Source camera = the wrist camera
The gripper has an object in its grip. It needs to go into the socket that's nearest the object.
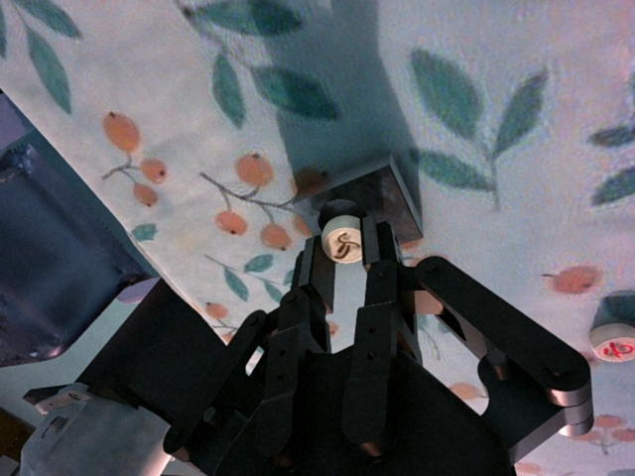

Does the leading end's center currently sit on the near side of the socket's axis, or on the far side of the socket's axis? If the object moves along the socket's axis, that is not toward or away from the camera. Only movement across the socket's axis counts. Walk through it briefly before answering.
Leading end at (345, 233), socket at (343, 222)
Gap along the axis ≈ 4.0 mm
Pushed straight in, it lands at (346, 229)
Its miss has a component of 6.3 px to the far side
Scale that way ≈ 1.52 px/mm
Offset = 6.3 / 1.52 = 4.1 mm
Answer: far side

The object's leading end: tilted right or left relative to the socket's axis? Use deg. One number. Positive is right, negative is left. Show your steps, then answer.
Leading end at (345, 233)
10 mm back along its center line: (345, 245)
If it were straight, that would be at (343, 245)
The difference has a component of 2.7 px right
At about 1.97 px/mm, that's 2.7 / 1.97 = 1.4 mm
Its rear end leans asin(1.4 / 10) = 8° that way, so its leading end points left
Answer: -8
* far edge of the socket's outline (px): (338, 241)
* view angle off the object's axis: 37 degrees
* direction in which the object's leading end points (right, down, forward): [0.07, -0.61, 0.79]
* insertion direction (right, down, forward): [0.20, -0.59, 0.78]
